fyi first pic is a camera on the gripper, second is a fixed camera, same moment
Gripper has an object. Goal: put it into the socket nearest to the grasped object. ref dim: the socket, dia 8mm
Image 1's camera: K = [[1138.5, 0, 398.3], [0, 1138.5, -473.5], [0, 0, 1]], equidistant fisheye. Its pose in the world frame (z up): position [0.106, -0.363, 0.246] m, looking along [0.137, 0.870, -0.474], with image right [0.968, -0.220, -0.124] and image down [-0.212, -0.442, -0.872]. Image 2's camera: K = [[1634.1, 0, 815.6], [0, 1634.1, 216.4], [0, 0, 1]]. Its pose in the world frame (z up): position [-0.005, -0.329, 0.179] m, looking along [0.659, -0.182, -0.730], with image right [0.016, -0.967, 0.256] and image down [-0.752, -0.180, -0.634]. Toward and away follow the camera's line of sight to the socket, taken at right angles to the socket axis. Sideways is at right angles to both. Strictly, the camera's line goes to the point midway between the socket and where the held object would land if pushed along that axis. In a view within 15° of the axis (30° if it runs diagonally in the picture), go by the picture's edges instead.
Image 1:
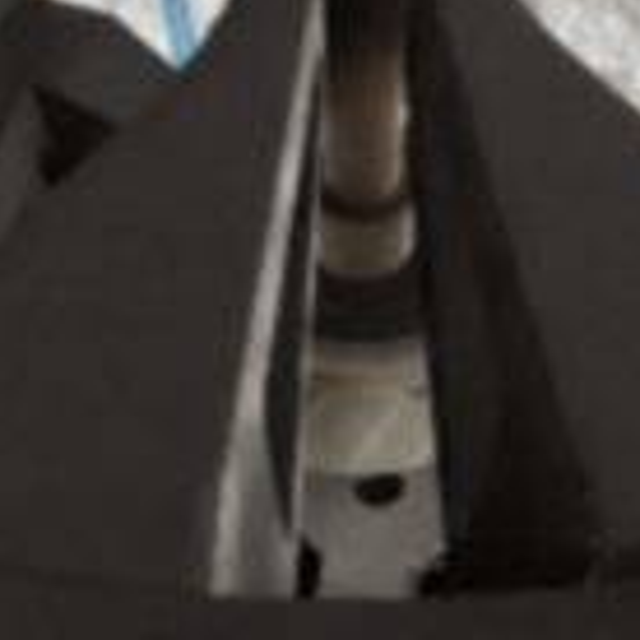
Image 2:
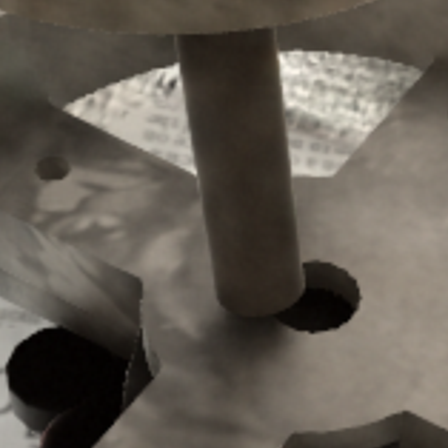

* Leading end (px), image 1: (359, 460)
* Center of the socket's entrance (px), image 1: (378, 484)
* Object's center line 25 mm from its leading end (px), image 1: (360, 392)
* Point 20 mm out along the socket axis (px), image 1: (359, 456)
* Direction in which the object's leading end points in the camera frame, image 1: [-0.03, 0.95, 0.30]
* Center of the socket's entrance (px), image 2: (314, 296)
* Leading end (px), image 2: (260, 288)
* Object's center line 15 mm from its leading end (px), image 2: (242, 156)
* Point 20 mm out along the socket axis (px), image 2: (321, 155)
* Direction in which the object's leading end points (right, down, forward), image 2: [-0.11, 0.78, 0.61]
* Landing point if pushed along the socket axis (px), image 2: (259, 302)
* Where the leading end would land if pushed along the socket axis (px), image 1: (361, 463)
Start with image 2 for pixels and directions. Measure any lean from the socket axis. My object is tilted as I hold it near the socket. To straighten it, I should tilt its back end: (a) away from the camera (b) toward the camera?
b
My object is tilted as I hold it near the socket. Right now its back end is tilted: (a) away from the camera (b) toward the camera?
a
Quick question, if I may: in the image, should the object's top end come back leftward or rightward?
It should come back 6° rightward.
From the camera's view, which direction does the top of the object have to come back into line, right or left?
Right
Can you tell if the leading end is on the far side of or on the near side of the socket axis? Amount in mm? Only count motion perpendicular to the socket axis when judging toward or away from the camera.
Near side, 0.8 mm
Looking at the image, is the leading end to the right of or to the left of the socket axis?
Left
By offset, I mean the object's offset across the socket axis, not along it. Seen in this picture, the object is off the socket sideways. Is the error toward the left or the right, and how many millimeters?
Toward the left, 4.8 mm
